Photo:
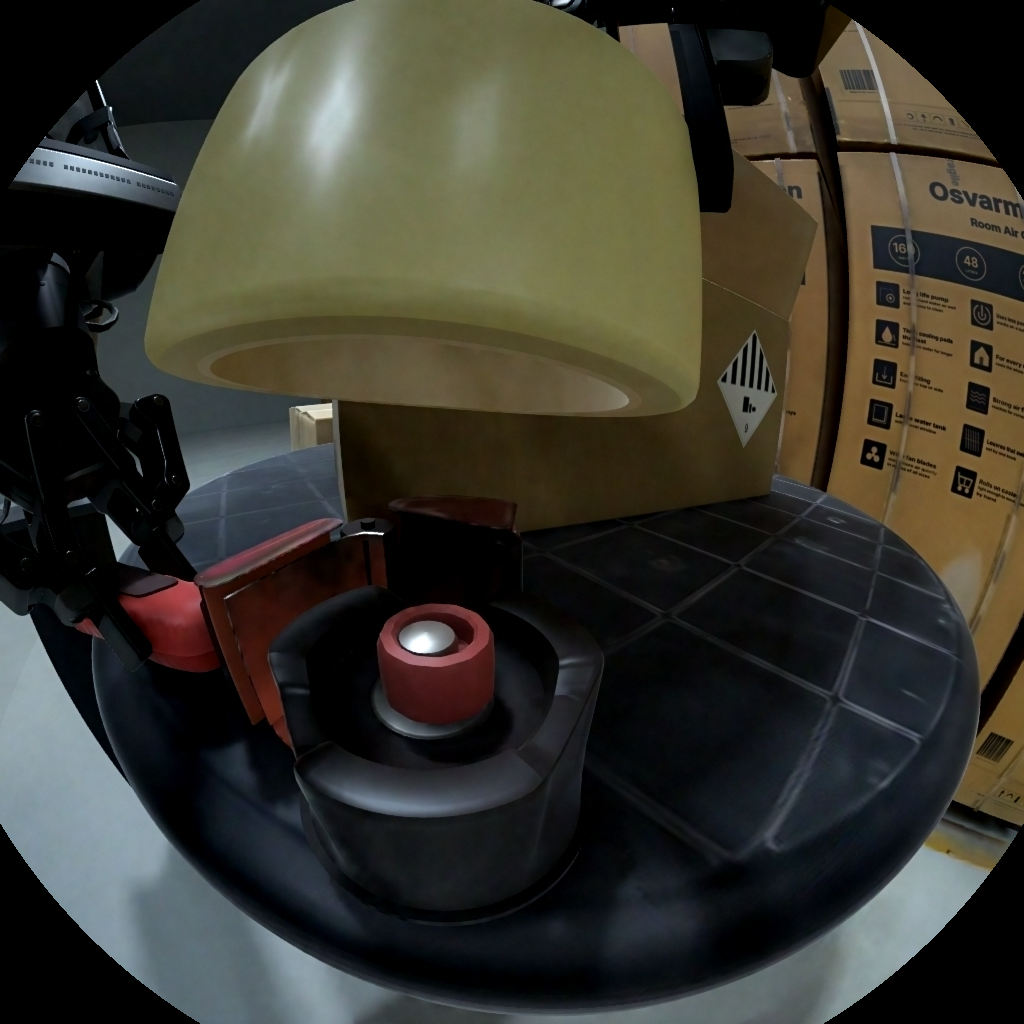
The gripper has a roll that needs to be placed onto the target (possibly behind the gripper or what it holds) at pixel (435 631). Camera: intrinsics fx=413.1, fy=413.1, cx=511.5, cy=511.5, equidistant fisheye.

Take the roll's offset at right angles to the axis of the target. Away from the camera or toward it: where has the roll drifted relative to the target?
Away from it
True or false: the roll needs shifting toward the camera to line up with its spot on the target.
True
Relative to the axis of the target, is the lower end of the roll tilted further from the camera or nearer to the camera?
Nearer
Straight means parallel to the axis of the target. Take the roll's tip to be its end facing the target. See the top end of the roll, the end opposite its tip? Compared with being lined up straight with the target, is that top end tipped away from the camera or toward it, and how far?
Away from the camera, 9 degrees.
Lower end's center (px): (418,388)
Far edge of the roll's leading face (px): (418,407)
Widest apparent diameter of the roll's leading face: 555 px
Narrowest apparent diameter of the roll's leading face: 94 px
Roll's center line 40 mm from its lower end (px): (444,205)
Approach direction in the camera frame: [-0.04, 0.95, 0.32]
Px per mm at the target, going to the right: 5.1
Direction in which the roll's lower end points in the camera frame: [-0.09, 0.98, 0.16]
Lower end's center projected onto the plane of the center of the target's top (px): (424,601)
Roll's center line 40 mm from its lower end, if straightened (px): (428,191)
